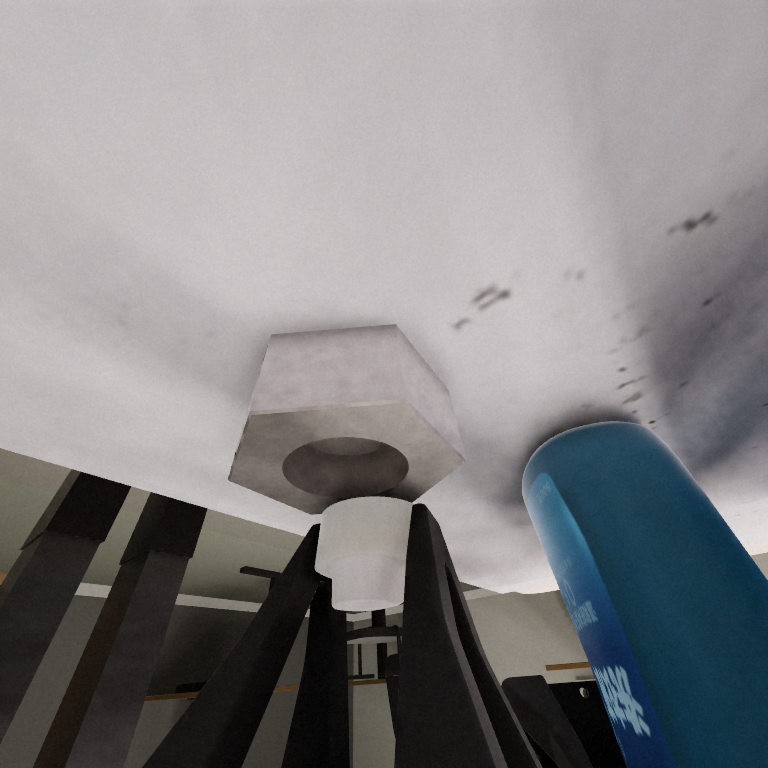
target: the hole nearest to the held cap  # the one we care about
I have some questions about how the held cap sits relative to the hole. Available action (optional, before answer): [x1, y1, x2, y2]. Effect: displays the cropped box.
[210, 360, 500, 650]
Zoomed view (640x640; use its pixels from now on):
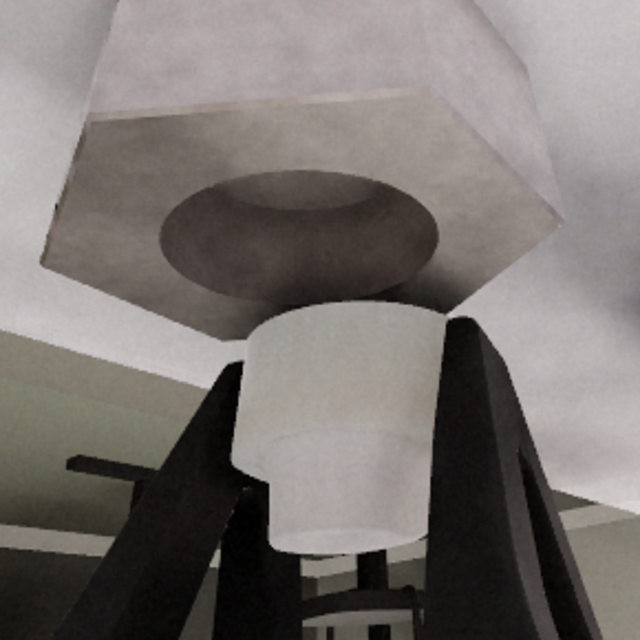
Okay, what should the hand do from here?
Swing the held cap's back end 2 deg right, pivoting on its leading end. Shift the held cap 8 mm left and 21 mm closer to the camera. Then guide it straight in.
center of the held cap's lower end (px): [361, 349]
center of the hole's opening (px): [301, 246]
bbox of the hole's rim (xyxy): [159, 170, 438, 304]
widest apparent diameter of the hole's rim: 279 px
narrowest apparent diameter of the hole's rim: 133 px
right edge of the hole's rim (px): [438, 242]
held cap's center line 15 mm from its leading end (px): [360, 470]
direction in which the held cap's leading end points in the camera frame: [-0.02, -0.73, 0.68]
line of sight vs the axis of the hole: 62 deg
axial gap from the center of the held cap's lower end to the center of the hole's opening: 5 mm
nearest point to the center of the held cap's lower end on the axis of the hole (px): [301, 283]
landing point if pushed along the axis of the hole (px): [359, 316]
